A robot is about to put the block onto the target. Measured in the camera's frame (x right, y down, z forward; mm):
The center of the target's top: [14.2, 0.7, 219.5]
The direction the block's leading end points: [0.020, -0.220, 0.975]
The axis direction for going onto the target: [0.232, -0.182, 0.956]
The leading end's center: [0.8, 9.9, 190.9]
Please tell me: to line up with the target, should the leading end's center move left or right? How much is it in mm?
right, 6.1 mm
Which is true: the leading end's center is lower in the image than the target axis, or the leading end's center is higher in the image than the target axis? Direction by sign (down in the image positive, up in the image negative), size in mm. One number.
3.7
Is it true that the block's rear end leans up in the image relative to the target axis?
no
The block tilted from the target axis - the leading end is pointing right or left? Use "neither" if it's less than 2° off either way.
left
